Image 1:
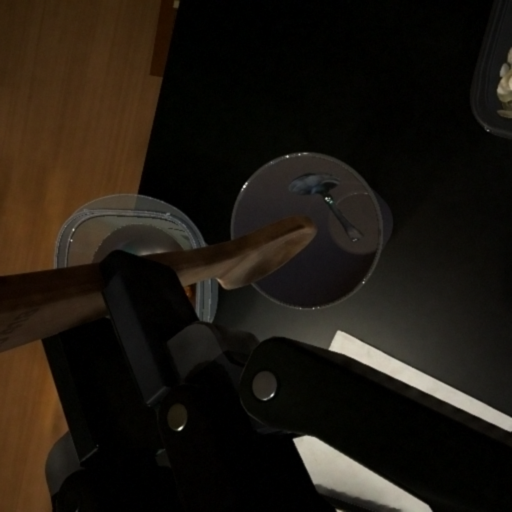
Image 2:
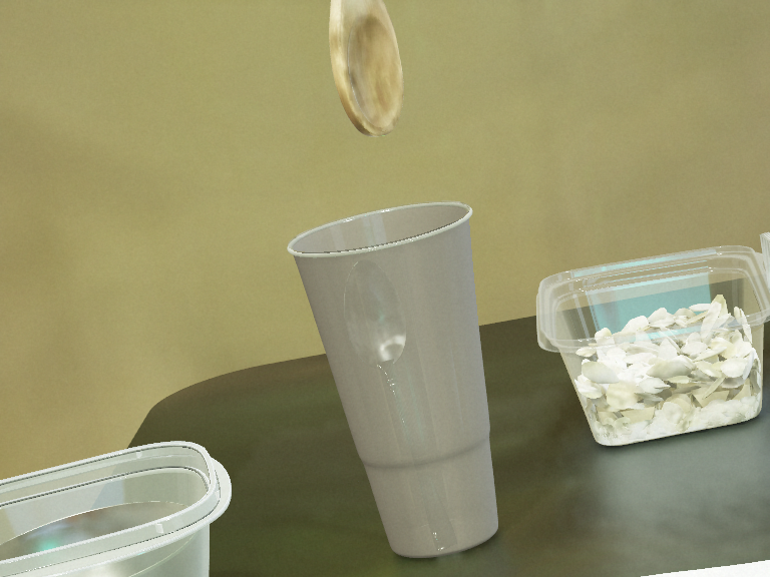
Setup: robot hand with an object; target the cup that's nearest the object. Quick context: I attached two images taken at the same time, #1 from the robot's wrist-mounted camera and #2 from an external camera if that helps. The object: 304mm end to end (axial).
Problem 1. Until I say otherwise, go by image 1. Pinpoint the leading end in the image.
(292, 249)

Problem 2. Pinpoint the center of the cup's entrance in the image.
(302, 231)

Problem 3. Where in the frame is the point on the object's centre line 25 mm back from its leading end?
(279, 252)

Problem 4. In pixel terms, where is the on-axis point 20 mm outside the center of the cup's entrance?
(292, 233)

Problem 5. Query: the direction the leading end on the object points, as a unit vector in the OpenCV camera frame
[0.31, -0.07, 0.95]

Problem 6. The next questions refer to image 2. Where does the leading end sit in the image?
(379, 135)

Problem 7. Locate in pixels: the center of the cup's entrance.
(379, 226)

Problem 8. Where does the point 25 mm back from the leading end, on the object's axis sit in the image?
(372, 87)

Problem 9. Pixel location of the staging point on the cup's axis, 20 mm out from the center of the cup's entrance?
(371, 189)

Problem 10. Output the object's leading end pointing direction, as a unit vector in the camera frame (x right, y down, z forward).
[0.14, 0.97, 0.19]

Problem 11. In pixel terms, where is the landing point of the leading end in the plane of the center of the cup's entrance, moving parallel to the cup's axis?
(398, 224)

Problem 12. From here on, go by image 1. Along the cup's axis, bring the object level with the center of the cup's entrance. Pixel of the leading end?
(316, 243)

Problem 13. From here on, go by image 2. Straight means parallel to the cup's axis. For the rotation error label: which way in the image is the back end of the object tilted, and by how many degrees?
Right, 3°

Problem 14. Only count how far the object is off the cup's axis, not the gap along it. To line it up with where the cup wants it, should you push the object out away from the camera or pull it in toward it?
Push out

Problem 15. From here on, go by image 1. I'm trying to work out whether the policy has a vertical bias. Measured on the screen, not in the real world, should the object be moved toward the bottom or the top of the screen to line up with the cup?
Top

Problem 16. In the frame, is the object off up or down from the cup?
down

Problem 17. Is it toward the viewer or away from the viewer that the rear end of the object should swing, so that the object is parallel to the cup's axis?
Away
